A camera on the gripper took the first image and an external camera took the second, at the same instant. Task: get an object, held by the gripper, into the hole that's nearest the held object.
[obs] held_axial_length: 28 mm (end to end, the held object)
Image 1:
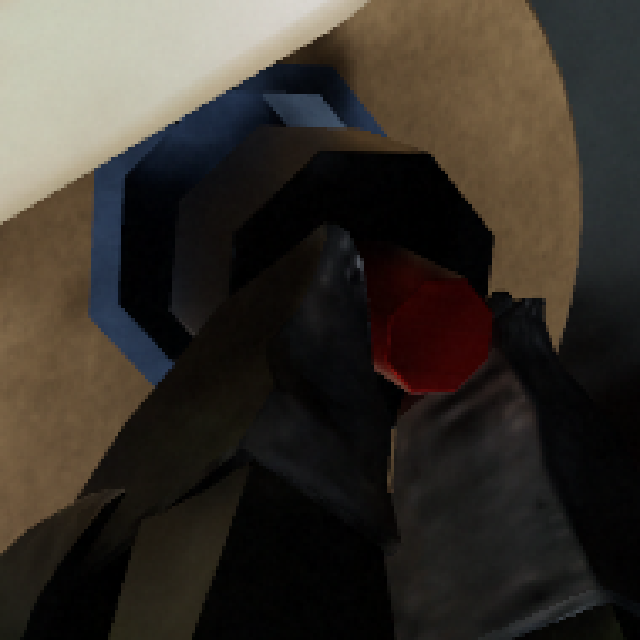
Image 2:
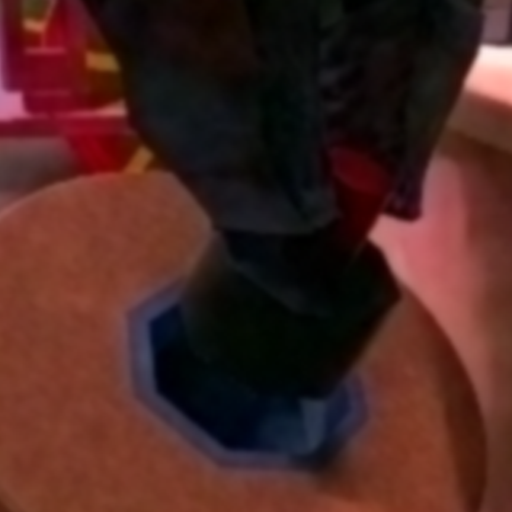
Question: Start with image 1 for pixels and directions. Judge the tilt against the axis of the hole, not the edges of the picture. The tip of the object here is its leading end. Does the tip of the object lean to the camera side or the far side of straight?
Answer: It leans to the far side, by 4°.

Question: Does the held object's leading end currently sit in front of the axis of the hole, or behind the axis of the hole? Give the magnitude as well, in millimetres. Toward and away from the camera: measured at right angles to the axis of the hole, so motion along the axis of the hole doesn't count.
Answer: 0.5 mm behind

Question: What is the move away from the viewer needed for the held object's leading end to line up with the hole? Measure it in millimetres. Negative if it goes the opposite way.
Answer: -0.5

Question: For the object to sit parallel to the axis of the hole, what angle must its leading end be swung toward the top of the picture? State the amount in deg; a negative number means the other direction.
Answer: -6

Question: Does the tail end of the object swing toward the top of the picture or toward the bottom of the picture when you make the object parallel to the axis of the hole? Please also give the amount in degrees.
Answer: 6 degrees up
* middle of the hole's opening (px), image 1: [258, 239]
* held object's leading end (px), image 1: [297, 256]
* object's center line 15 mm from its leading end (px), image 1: [366, 295]
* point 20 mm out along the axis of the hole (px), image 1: [365, 270]
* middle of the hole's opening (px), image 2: [253, 367]
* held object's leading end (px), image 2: [270, 334]
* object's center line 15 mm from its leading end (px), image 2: [315, 252]
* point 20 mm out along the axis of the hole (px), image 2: [314, 275]
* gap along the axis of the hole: 7.3 mm
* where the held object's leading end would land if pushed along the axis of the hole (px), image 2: [249, 366]
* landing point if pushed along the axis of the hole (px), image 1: [261, 245]

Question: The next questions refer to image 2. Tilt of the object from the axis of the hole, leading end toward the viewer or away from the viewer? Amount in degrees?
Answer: 6 degrees toward

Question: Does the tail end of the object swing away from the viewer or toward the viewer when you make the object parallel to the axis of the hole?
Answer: toward

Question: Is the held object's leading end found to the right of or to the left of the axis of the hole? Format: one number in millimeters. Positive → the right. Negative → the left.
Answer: -0.6

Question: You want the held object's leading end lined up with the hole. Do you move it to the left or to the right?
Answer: right
